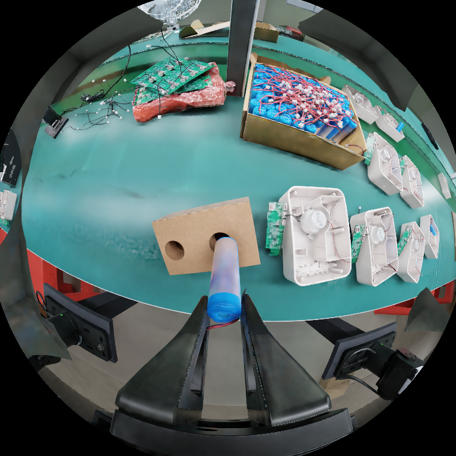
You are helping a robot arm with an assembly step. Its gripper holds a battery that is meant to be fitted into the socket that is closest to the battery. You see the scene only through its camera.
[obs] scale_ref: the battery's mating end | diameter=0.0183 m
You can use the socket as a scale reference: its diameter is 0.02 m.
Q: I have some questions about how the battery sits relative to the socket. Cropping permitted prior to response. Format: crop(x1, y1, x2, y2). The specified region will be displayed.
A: crop(180, 200, 280, 300)
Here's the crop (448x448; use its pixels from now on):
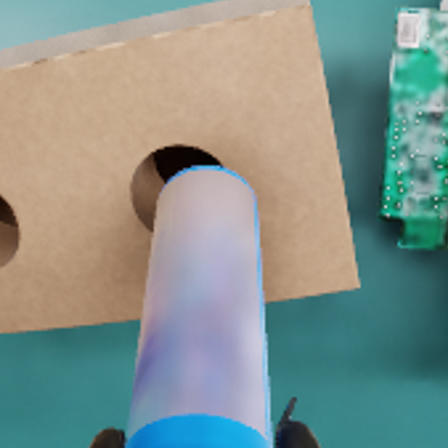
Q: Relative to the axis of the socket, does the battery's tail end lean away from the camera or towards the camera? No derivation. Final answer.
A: away
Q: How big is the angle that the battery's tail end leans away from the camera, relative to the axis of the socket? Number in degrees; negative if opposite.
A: 10
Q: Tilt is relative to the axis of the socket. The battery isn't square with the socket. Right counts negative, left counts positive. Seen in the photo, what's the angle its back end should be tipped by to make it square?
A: 9°
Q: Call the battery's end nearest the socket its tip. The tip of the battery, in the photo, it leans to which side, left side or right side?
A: left
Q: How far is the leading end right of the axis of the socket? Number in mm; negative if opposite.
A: 5.1
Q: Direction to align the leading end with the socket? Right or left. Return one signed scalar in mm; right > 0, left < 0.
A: -5.1
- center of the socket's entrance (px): [182, 195]
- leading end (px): [207, 205]
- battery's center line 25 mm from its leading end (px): [204, 294]
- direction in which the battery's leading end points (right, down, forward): [0.01, -0.47, 0.89]
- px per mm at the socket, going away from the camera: 4.9
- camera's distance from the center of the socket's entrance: 13.9 cm
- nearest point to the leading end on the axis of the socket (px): [179, 202]
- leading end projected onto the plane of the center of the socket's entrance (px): [209, 198]
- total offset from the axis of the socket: 5.2 mm
